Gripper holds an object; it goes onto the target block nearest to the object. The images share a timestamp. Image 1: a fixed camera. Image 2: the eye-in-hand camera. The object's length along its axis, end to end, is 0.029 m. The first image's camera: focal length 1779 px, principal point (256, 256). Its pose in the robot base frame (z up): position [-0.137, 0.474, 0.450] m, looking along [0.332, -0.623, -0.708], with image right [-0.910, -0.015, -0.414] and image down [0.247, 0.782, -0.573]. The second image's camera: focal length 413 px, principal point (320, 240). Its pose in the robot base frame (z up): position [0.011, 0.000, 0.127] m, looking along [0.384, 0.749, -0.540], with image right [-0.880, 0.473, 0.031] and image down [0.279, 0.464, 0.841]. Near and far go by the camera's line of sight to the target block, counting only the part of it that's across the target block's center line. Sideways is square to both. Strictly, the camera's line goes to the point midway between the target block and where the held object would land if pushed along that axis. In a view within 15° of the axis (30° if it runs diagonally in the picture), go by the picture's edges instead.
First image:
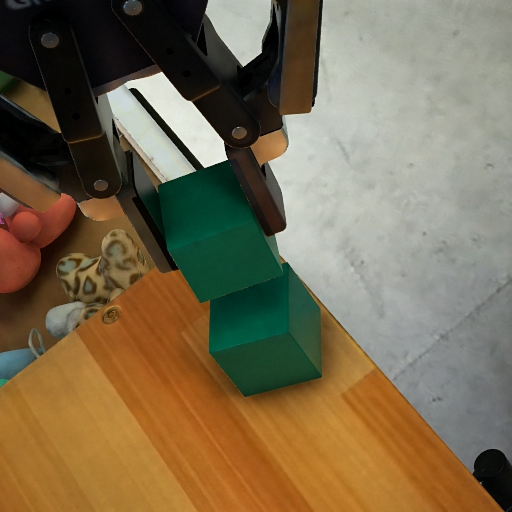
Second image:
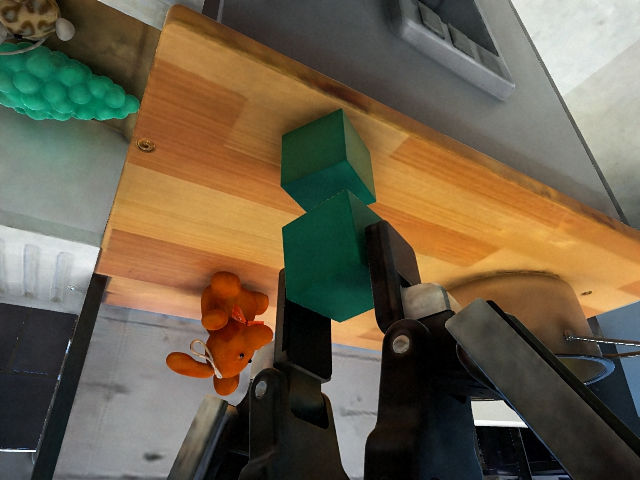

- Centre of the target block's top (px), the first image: (248, 306)
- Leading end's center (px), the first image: (235, 256)
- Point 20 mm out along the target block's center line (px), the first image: (222, 272)
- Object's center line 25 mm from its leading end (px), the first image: (208, 209)
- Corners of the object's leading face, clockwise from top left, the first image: (188, 239), (270, 210), (284, 275), (200, 304)
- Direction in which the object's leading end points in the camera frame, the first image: [0.33, 0.60, 0.73]
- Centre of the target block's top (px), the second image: (329, 194)
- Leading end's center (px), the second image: (337, 226)
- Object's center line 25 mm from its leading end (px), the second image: (347, 285)
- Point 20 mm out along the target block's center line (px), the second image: (332, 236)
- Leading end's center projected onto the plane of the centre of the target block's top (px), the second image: (334, 184)
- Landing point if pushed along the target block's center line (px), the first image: (260, 291)

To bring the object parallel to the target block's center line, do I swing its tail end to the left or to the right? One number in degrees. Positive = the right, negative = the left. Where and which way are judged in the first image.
-5

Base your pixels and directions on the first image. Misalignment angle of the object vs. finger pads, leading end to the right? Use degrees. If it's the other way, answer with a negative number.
-1

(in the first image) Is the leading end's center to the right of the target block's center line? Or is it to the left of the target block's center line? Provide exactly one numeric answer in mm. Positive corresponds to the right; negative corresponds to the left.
+6

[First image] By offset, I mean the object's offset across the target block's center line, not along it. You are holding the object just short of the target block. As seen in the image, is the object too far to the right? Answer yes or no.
Yes

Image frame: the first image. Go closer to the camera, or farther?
Closer.

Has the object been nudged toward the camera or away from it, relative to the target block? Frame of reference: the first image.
Away from it

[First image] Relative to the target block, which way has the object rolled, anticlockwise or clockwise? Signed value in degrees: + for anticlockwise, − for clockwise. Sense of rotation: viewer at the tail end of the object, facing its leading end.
+9

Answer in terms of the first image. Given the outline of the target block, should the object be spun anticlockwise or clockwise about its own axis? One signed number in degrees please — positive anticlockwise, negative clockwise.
-9
